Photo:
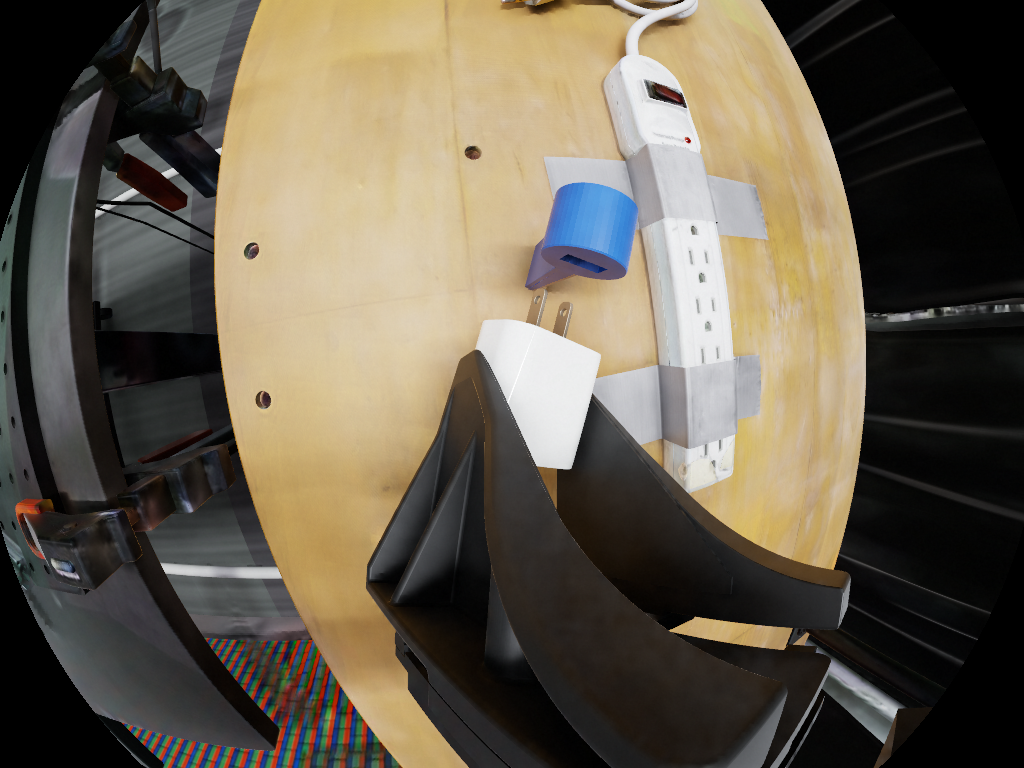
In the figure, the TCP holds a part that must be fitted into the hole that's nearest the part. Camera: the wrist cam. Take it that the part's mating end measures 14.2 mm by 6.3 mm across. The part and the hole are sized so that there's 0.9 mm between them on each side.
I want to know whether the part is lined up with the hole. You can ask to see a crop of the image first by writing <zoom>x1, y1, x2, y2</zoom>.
<zoom>440, 230, 700, 490</zoom>
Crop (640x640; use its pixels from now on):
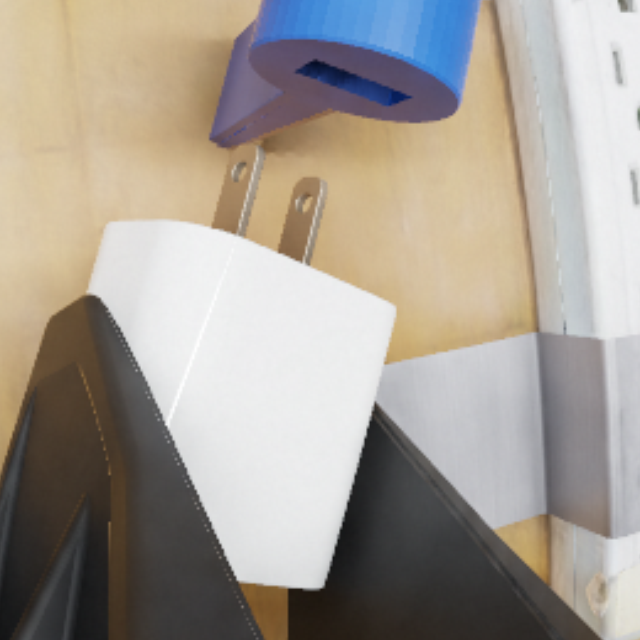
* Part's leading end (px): [283, 162]
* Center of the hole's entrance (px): [353, 83]
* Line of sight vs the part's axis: 74°
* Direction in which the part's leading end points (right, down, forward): [0.26, -0.97, 0.02]
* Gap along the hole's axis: 14.1 mm
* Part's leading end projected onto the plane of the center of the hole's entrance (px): [304, 72]
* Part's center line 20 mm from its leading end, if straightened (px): [249, 295]

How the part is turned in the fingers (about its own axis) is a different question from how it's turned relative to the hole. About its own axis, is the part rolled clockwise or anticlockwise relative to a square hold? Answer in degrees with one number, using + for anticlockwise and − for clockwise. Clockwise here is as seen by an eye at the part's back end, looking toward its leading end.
-6

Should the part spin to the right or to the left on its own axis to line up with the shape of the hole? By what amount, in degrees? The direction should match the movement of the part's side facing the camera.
21° left

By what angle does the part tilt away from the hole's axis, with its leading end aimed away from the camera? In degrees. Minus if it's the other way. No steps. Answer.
4

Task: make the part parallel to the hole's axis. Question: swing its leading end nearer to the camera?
Yes

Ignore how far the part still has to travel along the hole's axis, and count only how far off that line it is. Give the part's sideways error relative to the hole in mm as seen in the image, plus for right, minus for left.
-7.2 mm

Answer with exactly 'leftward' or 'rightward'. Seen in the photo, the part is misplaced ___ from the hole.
leftward
